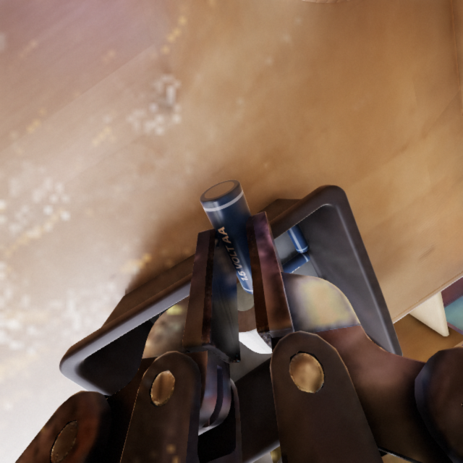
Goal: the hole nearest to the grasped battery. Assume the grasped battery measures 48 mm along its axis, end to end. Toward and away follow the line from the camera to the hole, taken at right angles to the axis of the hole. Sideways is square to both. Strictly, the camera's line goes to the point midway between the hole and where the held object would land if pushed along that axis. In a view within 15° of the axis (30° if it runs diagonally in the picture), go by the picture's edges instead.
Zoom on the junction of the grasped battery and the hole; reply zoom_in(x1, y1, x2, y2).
zoom_in(170, 200, 320, 350)
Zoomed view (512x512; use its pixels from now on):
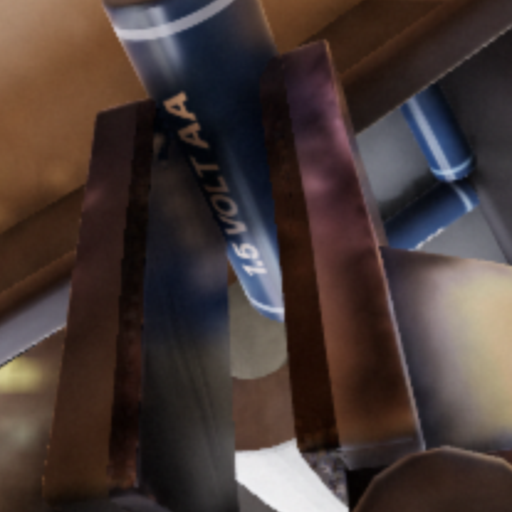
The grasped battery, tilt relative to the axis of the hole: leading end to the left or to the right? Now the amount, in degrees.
9° left
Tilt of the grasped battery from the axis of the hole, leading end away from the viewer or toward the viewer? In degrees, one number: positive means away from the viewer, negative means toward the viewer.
-2
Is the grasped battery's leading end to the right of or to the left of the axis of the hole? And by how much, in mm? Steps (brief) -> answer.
Leading end at [299, 281], hole at [255, 322]
Gap along the axis ≈ 3.4 mm
Pushed straight in, it lands at [309, 294]
Its miss has a component of 59.6 px to the right
Scale that way ≈ 7.29 px/mm
Offset = 59.6 / 7.29 = 8.2 mm
Final answer: 8.2 mm right
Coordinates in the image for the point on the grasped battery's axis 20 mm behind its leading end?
[253, 175]
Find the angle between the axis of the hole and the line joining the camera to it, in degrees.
38
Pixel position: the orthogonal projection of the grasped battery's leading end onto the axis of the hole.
[244, 310]
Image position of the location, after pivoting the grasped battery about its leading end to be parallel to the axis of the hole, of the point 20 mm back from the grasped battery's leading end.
[235, 192]
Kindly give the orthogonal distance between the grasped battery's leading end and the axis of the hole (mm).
8.5
